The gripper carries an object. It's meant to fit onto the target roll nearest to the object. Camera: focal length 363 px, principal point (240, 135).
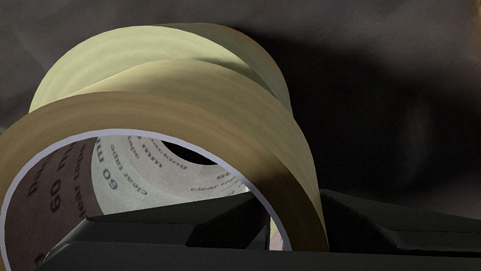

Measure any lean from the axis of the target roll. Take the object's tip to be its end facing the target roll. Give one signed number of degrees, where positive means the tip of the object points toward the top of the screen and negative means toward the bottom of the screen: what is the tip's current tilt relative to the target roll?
2
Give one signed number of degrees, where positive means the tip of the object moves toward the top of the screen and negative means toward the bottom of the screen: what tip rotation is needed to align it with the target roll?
-2
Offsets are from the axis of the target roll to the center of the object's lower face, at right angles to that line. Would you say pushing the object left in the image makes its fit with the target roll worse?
No
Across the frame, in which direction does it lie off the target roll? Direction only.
right
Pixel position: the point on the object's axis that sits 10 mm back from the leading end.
(180, 201)
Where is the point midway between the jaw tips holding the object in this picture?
(294, 207)
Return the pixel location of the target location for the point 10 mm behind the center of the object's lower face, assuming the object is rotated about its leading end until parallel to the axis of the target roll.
(180, 200)
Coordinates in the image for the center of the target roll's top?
(157, 171)
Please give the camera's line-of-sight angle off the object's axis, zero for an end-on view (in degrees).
32
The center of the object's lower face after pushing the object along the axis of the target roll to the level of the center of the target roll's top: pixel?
(192, 178)
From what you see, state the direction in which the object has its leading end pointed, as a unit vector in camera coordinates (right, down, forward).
[0.12, -0.35, 0.93]
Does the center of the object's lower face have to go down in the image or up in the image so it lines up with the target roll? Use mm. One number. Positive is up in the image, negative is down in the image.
2.4
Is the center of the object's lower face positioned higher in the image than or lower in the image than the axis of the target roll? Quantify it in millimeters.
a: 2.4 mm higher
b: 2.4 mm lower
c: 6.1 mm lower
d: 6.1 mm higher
b
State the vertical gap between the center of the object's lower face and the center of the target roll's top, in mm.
7.7
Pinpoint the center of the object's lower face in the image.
(187, 187)
